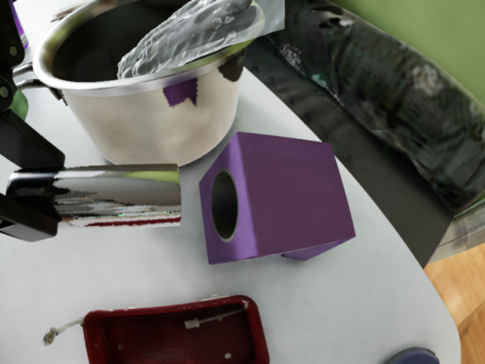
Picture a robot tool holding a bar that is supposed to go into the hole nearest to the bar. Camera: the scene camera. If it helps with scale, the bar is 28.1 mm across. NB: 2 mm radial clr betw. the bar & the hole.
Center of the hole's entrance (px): (223, 205)
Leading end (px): (177, 194)
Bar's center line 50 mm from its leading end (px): (70, 198)
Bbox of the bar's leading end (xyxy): [174, 163, 181, 225]
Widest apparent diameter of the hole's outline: 68 px
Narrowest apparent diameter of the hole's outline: 25 px
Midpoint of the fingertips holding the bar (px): (47, 198)
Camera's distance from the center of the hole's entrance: 11.3 cm
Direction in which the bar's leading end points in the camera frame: [0.93, -0.03, 0.37]
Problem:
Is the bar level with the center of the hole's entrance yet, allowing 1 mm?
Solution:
No
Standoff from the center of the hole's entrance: 20.9 mm
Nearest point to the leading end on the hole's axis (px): (178, 206)
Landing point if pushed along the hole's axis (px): (220, 193)
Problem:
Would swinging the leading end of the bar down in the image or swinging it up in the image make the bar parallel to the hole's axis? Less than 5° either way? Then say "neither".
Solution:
neither
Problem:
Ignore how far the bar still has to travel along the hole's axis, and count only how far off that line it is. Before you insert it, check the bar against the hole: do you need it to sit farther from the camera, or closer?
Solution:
Closer
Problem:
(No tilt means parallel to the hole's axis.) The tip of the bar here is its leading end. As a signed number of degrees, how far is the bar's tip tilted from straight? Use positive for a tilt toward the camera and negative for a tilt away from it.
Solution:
+5°
